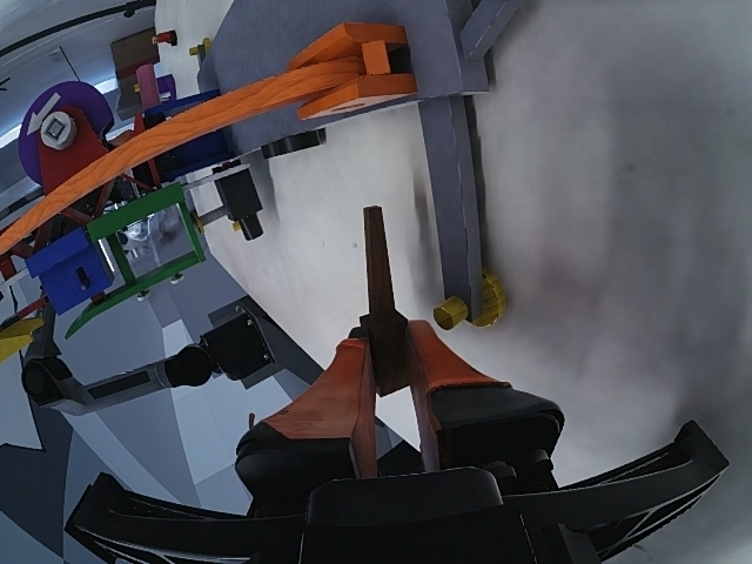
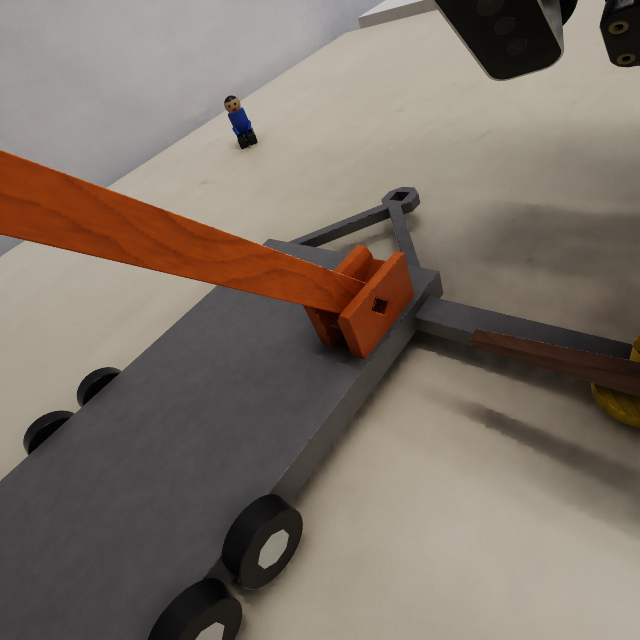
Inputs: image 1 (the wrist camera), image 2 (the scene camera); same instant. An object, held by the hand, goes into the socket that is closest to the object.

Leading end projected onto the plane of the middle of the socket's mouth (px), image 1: (349, 106)
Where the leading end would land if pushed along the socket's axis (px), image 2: (380, 311)
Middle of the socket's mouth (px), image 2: (381, 306)
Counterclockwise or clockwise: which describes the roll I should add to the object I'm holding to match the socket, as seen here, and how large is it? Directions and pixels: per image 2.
Counterclockwise, 26°.
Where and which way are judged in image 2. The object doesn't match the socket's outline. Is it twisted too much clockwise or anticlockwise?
clockwise
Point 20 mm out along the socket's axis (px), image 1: (362, 171)
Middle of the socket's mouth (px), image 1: (347, 107)
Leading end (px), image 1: (372, 207)
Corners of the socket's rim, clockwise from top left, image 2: (376, 296), (389, 301), (385, 315), (372, 311)
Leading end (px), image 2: (474, 338)
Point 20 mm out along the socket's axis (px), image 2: (436, 321)
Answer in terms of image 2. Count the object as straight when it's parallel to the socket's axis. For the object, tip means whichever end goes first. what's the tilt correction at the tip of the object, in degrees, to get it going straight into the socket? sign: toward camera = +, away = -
+7°
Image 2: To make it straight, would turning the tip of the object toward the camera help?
Yes
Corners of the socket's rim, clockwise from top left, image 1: (331, 110), (361, 103), (362, 104), (333, 111)
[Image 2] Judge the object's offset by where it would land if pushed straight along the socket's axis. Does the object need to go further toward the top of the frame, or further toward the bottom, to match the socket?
Further toward the top
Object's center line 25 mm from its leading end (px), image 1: (379, 279)
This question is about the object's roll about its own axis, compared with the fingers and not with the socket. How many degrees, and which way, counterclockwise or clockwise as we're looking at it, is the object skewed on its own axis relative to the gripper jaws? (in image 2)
24 degrees clockwise
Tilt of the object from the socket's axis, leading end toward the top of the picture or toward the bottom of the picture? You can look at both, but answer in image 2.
Down
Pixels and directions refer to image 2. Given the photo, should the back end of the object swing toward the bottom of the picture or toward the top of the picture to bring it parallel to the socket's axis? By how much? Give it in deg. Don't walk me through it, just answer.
2° down
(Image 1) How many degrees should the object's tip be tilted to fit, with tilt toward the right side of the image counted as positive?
-7°
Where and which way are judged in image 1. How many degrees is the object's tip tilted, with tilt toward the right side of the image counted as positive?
7°
